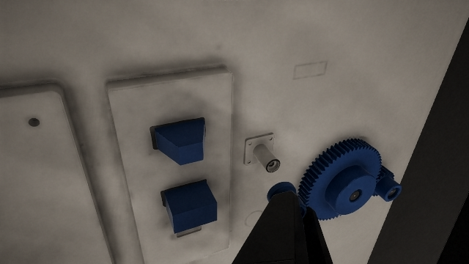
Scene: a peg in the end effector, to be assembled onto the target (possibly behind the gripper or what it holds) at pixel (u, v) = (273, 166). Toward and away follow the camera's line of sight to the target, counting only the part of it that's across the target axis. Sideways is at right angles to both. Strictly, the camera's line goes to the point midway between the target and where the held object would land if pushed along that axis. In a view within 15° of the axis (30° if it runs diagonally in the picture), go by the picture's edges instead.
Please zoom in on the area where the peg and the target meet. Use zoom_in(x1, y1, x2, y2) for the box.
zoom_in(220, 120, 320, 220)
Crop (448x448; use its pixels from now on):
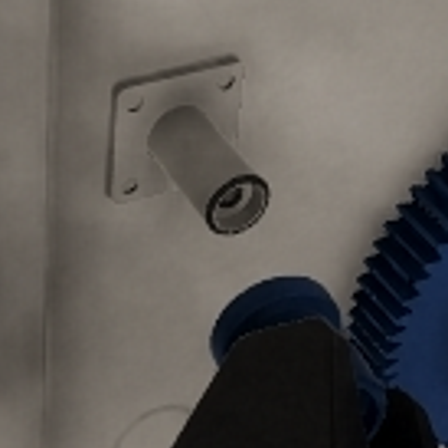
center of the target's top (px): (240, 207)
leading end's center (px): (270, 323)
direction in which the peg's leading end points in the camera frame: [-0.27, -0.52, 0.81]
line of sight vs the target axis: 49°
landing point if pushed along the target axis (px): (209, 246)

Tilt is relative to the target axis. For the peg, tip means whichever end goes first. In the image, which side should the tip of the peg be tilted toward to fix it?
Left

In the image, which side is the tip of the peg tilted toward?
Right

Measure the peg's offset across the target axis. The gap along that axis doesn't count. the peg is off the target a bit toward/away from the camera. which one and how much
away, 2 mm

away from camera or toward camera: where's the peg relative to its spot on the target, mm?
away from camera, 2 mm
